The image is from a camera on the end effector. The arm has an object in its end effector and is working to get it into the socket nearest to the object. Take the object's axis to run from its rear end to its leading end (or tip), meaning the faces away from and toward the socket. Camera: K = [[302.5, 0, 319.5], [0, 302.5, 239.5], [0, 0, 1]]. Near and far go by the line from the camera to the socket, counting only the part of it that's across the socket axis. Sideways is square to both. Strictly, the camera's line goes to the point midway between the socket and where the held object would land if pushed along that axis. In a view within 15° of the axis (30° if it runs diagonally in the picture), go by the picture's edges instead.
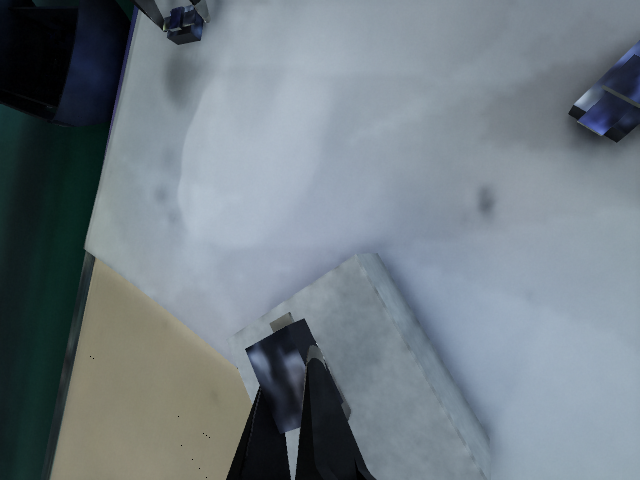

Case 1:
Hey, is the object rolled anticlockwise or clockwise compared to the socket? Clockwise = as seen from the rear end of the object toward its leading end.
Clockwise
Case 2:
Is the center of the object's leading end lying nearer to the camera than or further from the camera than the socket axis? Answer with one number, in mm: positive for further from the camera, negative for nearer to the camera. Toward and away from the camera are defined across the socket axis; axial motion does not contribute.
-24.7
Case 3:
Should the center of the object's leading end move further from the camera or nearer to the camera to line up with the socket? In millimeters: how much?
Further, 24.7 mm
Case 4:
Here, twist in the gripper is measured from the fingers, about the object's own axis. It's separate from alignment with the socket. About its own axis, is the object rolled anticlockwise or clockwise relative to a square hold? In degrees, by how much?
Clockwise, 1°
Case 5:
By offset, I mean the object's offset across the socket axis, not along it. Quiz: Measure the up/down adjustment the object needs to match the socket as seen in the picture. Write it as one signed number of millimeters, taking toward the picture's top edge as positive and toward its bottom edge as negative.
-8.6 mm
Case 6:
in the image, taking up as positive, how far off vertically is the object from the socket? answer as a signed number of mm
+8.6 mm
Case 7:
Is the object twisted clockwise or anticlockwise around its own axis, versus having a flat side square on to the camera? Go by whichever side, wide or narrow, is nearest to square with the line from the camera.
Clockwise
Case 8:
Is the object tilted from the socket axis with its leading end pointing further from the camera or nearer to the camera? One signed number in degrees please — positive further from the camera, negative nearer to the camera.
-3
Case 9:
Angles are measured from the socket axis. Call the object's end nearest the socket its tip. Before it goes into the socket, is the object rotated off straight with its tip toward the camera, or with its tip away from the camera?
It's rotated with its tip toward the camera.
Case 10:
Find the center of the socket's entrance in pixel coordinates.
[317, 387]
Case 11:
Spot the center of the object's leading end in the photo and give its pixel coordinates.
[307, 364]
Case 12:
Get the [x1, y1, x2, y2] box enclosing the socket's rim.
[288, 345, 349, 432]
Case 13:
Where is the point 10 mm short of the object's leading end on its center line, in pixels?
[288, 377]
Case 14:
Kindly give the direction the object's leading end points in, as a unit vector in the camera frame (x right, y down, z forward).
[0.51, -0.02, 0.86]
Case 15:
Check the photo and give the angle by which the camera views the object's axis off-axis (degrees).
40°
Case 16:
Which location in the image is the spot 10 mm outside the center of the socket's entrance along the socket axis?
[305, 397]
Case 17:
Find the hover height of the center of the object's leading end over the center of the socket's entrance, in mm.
30.8 mm
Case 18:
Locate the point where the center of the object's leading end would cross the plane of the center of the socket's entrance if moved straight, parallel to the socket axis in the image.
[345, 339]
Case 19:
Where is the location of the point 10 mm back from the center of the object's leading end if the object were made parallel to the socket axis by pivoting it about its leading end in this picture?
[289, 375]
